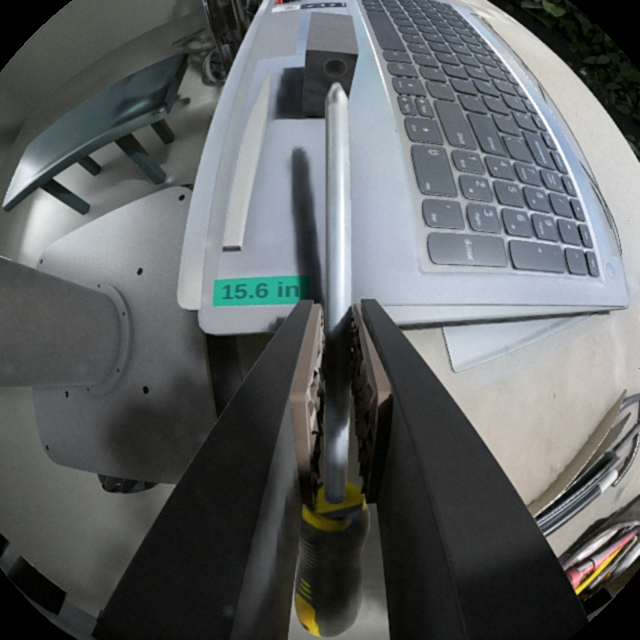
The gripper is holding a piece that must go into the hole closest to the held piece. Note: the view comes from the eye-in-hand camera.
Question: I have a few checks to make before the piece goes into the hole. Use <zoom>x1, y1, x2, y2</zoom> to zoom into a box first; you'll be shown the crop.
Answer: <zoom>270, 0, 430, 160</zoom>
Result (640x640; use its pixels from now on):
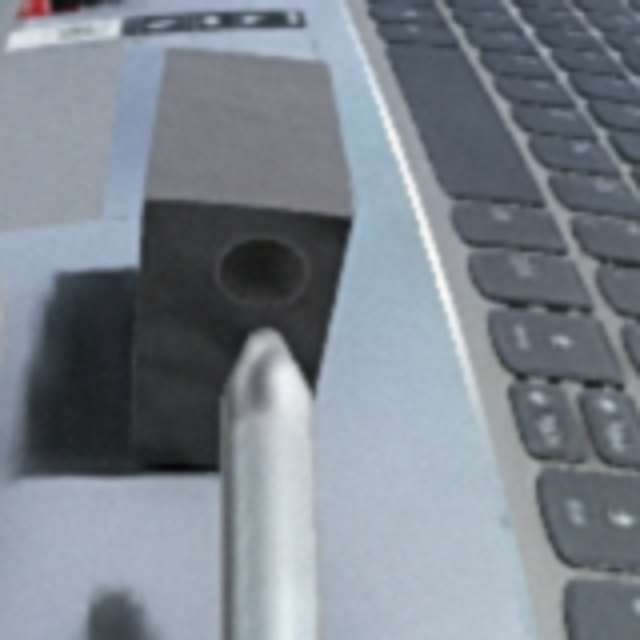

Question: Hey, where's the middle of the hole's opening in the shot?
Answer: [262, 272]

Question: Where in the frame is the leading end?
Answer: [264, 331]

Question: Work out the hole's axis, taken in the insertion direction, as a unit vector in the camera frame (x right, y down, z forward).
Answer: [0.02, -0.99, 0.14]

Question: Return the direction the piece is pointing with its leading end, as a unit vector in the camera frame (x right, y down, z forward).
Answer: [0.00, -1.00, -0.09]

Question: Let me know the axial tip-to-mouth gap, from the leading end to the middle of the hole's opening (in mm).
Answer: 20 mm

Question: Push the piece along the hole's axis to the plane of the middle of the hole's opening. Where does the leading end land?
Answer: [262, 237]

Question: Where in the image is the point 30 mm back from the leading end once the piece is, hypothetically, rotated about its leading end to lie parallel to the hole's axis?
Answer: [268, 544]

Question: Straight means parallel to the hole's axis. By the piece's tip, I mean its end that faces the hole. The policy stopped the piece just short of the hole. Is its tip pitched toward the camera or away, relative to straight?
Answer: Its tip is pitched toward the camera.

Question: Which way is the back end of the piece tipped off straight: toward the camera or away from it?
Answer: The back end is tipped away from the camera.

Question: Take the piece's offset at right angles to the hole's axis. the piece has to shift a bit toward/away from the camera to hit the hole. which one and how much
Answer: away, 5 mm
